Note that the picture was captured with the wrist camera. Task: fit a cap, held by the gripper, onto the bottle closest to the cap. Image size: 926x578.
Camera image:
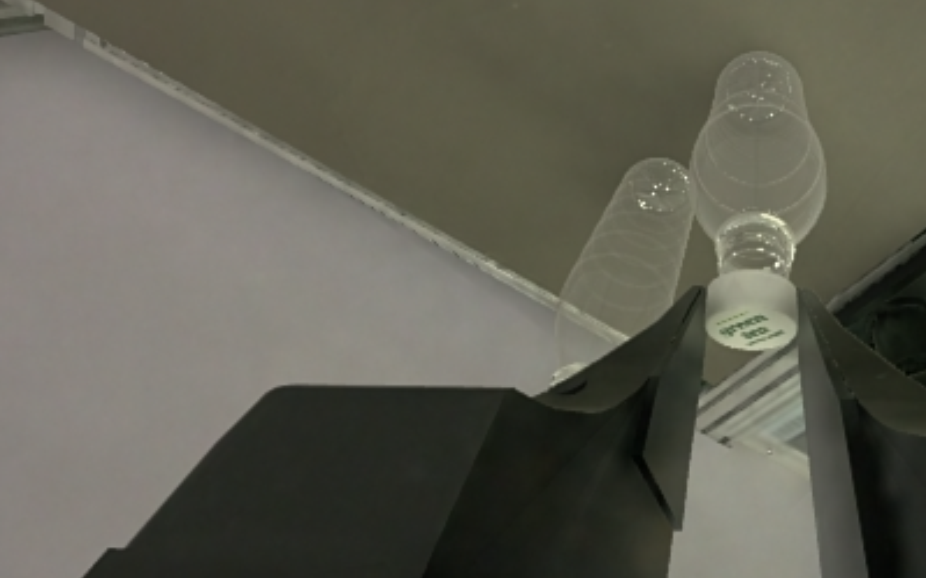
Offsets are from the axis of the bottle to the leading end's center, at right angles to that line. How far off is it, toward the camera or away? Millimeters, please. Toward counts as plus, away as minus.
+2 mm

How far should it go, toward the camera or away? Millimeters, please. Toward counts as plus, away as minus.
-2 mm

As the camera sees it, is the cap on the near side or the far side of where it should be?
the near side

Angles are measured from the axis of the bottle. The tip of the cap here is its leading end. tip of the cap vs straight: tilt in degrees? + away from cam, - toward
-15°

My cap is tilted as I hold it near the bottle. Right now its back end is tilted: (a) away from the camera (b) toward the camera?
a

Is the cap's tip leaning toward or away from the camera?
It's leaning toward the camera.
